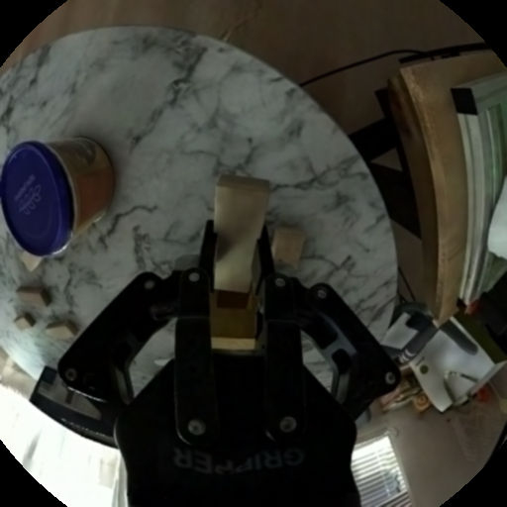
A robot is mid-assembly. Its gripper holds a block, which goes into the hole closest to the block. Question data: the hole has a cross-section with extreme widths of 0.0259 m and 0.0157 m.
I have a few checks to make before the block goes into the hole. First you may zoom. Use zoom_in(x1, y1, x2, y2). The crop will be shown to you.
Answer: zoom_in(140, 160, 330, 350)
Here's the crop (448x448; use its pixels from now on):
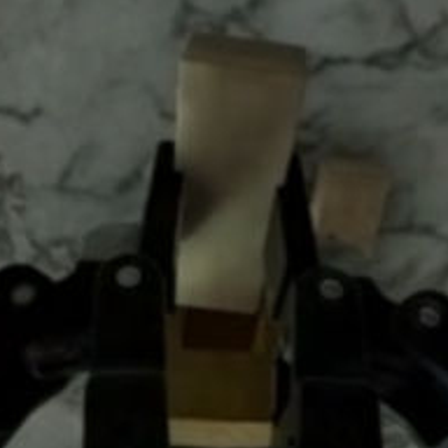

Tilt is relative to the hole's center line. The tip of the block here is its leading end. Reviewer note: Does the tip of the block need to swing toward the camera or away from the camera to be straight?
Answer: The tip needs to swing 2.5° away from the camera.

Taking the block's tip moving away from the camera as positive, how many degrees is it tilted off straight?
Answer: -2.5°

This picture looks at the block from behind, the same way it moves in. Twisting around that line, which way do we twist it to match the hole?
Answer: Counterclockwise.

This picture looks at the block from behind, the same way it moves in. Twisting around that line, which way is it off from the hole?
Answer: Clockwise.

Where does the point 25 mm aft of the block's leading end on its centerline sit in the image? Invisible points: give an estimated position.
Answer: (222, 230)

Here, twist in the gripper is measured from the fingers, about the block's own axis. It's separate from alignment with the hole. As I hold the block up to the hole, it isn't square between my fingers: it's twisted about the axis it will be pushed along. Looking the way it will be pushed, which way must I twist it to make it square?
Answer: Counterclockwise

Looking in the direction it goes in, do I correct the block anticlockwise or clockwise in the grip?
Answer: anticlockwise

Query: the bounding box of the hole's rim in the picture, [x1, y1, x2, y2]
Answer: [180, 306, 264, 352]

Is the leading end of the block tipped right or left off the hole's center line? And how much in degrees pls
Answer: 0.8° right

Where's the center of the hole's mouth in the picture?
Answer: (223, 329)

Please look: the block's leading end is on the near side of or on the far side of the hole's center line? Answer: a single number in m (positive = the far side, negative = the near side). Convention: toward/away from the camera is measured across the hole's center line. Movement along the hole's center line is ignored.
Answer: 0.0037

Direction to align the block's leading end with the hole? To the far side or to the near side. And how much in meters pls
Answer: 0.0037 m to the near side

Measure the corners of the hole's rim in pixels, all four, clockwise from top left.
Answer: (183, 306), (262, 310), (264, 352), (180, 348)

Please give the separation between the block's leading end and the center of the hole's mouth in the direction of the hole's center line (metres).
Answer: 0.0148

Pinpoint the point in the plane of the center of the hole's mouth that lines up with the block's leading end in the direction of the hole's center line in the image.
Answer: (211, 317)

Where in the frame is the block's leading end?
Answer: (215, 290)

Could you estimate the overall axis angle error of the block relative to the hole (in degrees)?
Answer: 2.6
